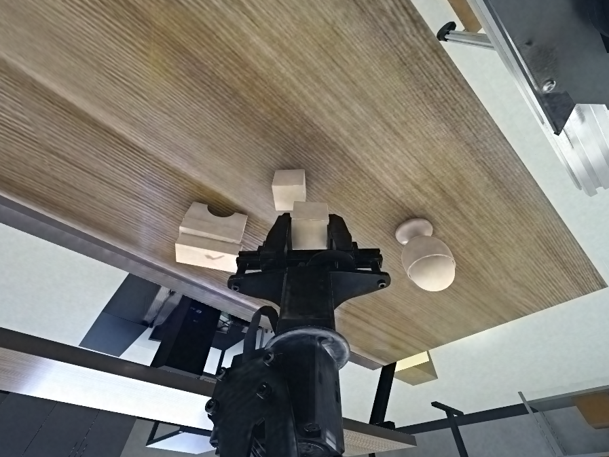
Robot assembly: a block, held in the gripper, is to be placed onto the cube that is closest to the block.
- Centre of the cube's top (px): (288,198)
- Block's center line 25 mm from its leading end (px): (309,231)
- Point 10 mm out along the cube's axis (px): (288,204)
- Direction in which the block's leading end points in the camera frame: [0.02, -0.48, 0.88]
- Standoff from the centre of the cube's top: 22 mm
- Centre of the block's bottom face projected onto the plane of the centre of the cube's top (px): (309,201)
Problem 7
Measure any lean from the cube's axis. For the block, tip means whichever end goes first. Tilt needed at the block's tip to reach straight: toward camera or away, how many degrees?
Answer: Toward, 9°
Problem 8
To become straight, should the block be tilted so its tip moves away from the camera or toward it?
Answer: It should be tilted so its tip moves toward the camera.
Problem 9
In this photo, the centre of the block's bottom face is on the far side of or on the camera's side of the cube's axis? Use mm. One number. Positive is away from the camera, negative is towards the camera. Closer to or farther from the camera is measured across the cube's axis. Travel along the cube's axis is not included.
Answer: 2
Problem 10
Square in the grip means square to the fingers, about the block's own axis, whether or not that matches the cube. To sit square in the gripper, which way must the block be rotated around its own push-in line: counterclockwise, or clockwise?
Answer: It must be rotated counterclockwise, by 5 degrees.
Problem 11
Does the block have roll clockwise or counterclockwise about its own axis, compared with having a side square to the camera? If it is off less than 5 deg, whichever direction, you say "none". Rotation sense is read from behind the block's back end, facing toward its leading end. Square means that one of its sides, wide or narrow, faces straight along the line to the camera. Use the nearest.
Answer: none
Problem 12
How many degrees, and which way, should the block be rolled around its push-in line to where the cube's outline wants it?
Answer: 6° counterclockwise.
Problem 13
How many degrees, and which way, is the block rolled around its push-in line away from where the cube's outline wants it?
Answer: 6° clockwise.
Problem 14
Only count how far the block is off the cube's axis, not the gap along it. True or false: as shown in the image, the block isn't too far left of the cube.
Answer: True
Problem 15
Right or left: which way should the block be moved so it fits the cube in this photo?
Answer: left
